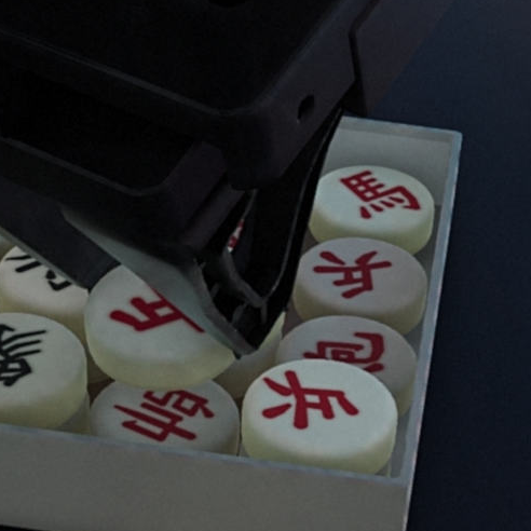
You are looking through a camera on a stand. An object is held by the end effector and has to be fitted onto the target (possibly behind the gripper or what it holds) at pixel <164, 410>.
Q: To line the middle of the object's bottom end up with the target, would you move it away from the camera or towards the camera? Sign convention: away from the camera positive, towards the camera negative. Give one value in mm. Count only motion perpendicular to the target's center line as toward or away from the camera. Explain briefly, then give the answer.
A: Lower end at [167, 341], target at [164, 410]
Gap along the axis ≈ 15.5 mm
Pushed straight on, it lands at [166, 411]
Its miss has a component of 0.1 px towards the camera
Scale that way ≈ 3.63 px/mm
Offset = 0.1 / 3.63 = 0.0 mm
So: 0.0
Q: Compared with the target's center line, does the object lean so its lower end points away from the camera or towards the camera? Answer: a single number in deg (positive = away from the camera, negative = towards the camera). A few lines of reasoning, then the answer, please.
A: Lower end at [167, 341]
10 mm back along its center line: [163, 297]
If it were straight, that would be at [167, 293]
The difference has a component of 4.0 px towards the camera
At about 3.52 px/mm, that's 4.0 / 3.52 = 1.1 mm
Its tail end leans asin(1.1 / 10) = 6° that way, so its lower end points away from the camera
So: 6
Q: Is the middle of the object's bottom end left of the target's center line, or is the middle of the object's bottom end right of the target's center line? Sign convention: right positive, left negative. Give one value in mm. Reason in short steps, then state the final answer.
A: Lower end at [167, 341], target at [164, 410]
Gap along the axis ≈ 15.5 mm
Pushed straight on, it lands at [166, 411]
Its miss has a component of 1.7 px right
Scale that way ≈ 5.73 px/mm
Offset = 1.7 / 5.73 = 0.3 mm
So: 0.3
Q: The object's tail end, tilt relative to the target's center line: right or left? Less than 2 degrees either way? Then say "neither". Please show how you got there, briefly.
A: Lower end at [167, 341]
10 mm back along its center line: [163, 297]
If it were straight, that would be at [167, 293]
The difference has a component of 4.6 px left
At about 6.06 px/mm, that's 4.6 / 6.06 = 0.8 mm
Its tail end leans asin(0.8 / 10) = 5° that way, so its lower end points right
So: Left
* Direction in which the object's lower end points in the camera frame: [-0.02, 0.71, 0.71]
